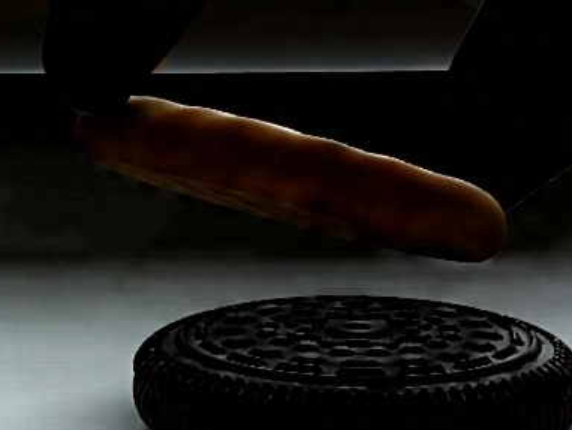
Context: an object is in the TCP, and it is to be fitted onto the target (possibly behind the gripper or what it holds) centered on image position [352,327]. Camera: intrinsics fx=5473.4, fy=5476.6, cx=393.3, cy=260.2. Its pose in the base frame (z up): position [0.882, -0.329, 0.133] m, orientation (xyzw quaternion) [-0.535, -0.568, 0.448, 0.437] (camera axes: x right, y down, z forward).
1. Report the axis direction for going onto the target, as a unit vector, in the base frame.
[0.00, 0.00, -1.00]
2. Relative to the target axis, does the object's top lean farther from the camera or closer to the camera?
farther
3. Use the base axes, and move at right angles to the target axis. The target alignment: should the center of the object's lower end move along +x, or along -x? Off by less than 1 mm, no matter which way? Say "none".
+x
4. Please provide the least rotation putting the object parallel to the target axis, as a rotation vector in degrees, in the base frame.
[13, 16, 0]
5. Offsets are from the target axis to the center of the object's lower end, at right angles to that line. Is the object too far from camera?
Yes
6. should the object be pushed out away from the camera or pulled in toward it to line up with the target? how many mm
pulled in toward the camera, 10.5 mm
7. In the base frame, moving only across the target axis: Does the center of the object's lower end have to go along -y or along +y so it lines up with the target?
+y
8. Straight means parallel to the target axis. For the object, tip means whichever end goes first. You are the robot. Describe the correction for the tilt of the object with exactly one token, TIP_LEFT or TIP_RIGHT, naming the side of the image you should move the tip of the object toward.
TIP_RIGHT
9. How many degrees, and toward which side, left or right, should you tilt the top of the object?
14.1 degrees, left
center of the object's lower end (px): (284, 213)
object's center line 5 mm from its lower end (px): (297, 164)
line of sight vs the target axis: 76.7°
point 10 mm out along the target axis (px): (353, 228)
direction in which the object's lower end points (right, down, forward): [-0.26, 0.97, -0.05]
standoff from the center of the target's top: 9.1 mm
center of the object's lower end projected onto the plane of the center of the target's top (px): (283, 302)
